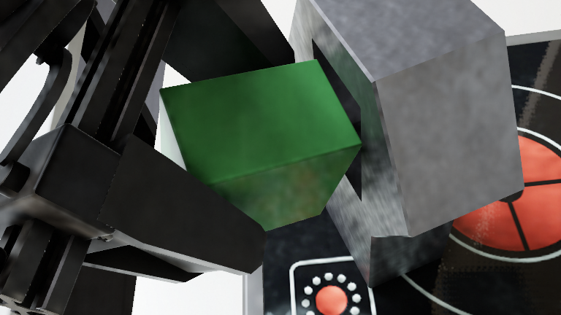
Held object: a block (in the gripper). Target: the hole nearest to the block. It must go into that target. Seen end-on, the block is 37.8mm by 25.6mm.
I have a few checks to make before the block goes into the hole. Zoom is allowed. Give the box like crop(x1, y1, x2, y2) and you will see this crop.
crop(140, 25, 430, 315)
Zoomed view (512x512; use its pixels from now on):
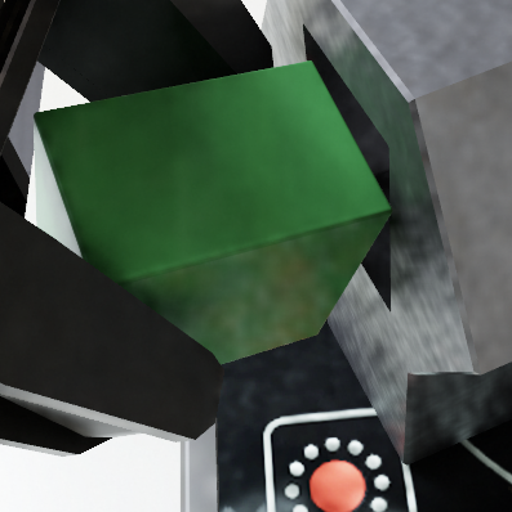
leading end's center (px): [315, 207]
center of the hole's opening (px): [349, 176]
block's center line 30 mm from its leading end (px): [122, 256]
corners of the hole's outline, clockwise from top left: [302, 21], [389, 146], [390, 313], [321, 196]
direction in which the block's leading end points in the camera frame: [0.91, -0.23, 0.34]
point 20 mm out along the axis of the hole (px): [222, 225]
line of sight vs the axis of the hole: 76 deg
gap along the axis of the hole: 5.7 mm
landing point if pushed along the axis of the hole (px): [351, 194]
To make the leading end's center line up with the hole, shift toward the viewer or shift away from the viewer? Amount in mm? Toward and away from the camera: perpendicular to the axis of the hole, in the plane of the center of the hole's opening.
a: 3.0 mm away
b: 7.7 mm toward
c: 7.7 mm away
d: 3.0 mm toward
d
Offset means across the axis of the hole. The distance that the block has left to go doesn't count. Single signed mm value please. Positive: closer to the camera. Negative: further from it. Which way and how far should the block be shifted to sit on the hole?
3.0
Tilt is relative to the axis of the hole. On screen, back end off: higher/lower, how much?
Higher, 7°
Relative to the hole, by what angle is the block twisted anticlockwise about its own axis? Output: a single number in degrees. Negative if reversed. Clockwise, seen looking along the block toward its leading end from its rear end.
-12
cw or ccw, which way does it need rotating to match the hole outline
ccw
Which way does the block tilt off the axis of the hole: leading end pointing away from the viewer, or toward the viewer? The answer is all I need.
away
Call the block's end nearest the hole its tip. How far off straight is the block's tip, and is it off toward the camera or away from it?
13°, away from the camera
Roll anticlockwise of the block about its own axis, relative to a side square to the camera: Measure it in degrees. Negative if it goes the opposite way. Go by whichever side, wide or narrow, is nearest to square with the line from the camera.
27
